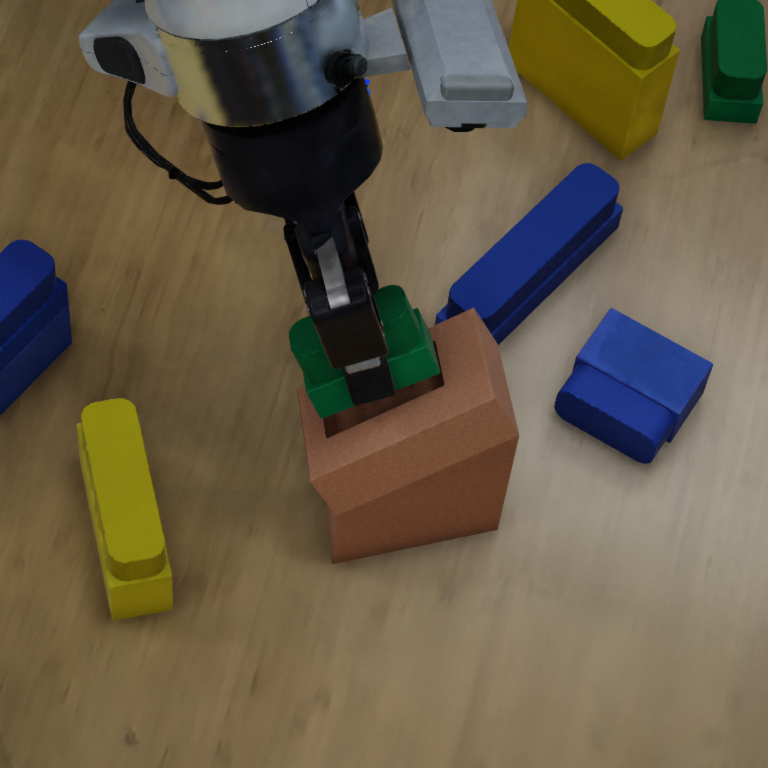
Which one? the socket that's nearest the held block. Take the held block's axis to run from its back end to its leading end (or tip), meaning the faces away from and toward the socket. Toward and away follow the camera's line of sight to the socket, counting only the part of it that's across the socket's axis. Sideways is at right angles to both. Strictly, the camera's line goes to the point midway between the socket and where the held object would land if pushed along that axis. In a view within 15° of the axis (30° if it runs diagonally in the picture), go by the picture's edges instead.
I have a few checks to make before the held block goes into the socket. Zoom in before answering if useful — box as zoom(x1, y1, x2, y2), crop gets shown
zoom(290, 260, 510, 480)
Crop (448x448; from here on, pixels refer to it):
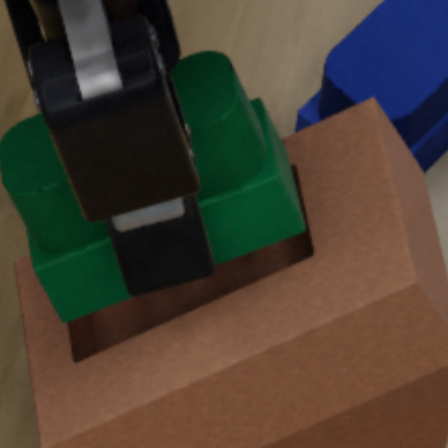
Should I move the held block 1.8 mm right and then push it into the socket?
No. That move goes the wrong way. Tilt the held block's back end 7° left, pivoting on its leading end. Shift the held block 1.8 mm left. Then guide it straight in.
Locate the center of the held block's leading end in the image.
x=175, y=237
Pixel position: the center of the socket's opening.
x=185, y=263
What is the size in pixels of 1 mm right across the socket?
4.1
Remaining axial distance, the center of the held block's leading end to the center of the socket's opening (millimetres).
8.7 mm
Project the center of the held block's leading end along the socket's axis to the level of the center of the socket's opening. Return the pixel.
x=191, y=259
